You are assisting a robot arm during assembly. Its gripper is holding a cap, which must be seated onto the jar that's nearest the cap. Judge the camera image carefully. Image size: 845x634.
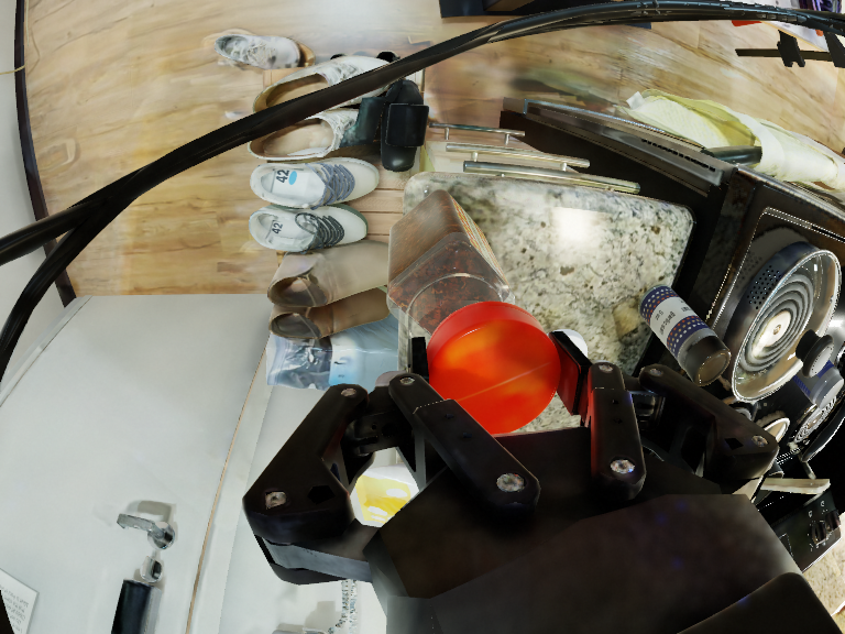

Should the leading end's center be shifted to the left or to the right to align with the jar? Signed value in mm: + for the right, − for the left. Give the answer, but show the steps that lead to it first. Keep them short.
Leading end at (487, 358), jar at (461, 344)
Gap along the axis ≈ 14.0 mm
Pushed straight on, it lands at (481, 339)
Its miss has a component of 20.3 px to the right
Scale that way ≈ 2.1 px/mm
Offset = 20.3 / 2.1 = 9.7 mm
Answer: -9.7
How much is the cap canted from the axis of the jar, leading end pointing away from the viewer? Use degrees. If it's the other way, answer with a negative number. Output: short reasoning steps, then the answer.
Leading end at (487, 358)
20 mm back along its center line: (496, 382)
If it were straight, that would be at (496, 391)
The difference has a component of 7.8 px toward the viewer
At about 1.65 px/mm, that's 7.8 / 1.65 = 4.7 mm
Its tail end leans asin(4.7 / 20) = 14° that way, so its leading end points away from the viewer
Answer: 14
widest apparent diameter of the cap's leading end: 125 px
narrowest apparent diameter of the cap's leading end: 106 px
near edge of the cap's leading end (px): (472, 302)
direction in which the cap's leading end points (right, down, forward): [-0.03, -0.37, 0.93]
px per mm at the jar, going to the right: 2.1
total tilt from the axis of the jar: 14°
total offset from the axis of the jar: 9.6 mm
